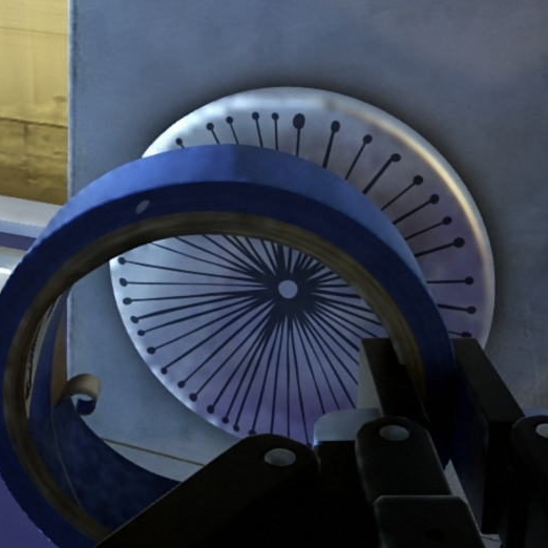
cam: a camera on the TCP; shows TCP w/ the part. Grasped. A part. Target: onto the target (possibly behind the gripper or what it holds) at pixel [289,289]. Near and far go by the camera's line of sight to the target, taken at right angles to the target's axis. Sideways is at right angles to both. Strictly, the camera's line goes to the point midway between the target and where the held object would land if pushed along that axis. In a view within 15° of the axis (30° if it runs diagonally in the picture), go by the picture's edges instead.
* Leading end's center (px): [225, 349]
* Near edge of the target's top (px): [391, 124]
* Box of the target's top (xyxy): [109, 95, 492, 456]
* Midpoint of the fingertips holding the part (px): [416, 379]
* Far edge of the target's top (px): [206, 423]
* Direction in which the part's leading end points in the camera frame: [-0.02, -0.34, 0.94]
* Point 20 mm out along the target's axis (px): [269, 323]
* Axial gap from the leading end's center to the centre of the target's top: 35 mm
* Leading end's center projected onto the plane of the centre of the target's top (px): [266, 285]

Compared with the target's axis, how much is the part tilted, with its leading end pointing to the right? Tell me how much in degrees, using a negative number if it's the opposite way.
-14

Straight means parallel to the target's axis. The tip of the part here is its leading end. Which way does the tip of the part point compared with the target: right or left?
Left

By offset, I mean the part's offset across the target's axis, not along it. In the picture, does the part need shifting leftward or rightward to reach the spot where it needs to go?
It needs shifting rightward.
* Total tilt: 15°
